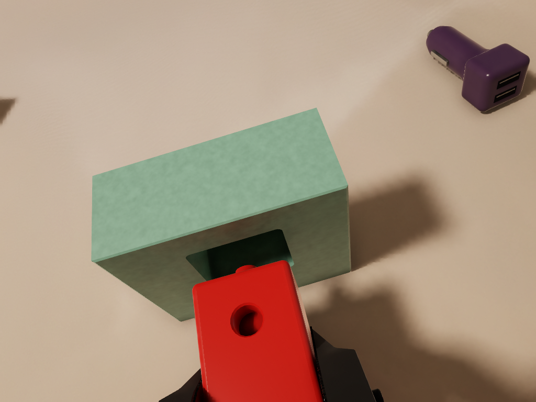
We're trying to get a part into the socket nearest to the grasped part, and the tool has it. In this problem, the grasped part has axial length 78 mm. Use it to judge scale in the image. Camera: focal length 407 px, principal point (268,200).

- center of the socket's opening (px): (244,261)
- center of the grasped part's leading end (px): (245,267)
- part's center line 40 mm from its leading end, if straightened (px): (268,375)
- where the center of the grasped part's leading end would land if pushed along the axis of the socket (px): (243,258)

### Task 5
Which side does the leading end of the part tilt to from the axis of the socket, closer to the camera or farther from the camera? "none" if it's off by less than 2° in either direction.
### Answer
none

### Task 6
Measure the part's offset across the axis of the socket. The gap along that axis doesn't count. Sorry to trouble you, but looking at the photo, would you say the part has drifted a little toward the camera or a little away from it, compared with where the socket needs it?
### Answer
toward

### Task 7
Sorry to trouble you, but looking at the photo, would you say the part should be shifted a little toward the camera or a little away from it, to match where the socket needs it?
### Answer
away

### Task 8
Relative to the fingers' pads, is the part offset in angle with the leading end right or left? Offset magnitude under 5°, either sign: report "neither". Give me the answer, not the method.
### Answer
neither
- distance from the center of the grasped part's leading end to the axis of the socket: 2.4 mm
